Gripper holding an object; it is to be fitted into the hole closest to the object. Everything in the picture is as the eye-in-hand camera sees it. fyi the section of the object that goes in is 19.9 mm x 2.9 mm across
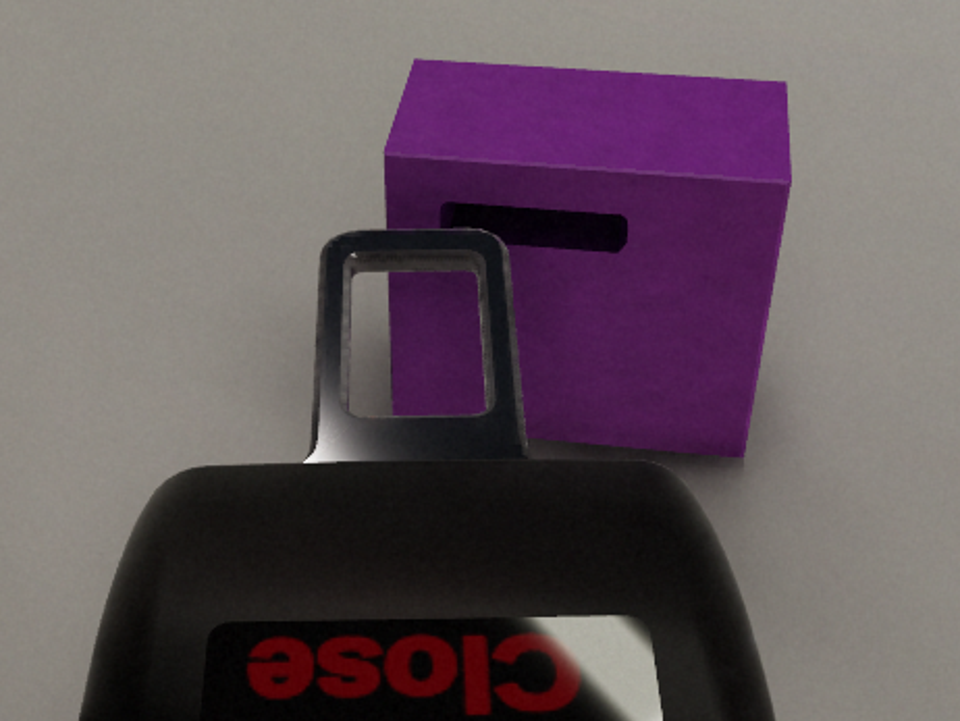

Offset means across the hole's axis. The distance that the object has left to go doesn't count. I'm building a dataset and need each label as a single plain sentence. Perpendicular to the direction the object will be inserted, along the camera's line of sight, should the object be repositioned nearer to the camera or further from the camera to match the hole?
It should be repositioned further from the camera.
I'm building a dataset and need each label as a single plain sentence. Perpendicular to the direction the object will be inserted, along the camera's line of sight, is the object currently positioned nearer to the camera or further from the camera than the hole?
It is positioned nearer to the camera.
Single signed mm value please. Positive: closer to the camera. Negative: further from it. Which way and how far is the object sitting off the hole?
8.1
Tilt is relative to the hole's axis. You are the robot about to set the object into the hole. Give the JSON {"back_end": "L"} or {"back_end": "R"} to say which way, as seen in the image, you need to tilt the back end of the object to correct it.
{"back_end": "L"}
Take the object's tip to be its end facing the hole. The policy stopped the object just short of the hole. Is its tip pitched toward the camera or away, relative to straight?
Its tip is pitched toward the camera.
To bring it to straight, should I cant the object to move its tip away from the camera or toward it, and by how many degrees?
Tip away from the camera, 2°
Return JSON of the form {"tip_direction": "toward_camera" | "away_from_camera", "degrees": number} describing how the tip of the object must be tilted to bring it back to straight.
{"tip_direction": "away_from_camera", "degrees": 2}
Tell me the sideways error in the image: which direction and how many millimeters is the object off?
Left, 12.9 mm
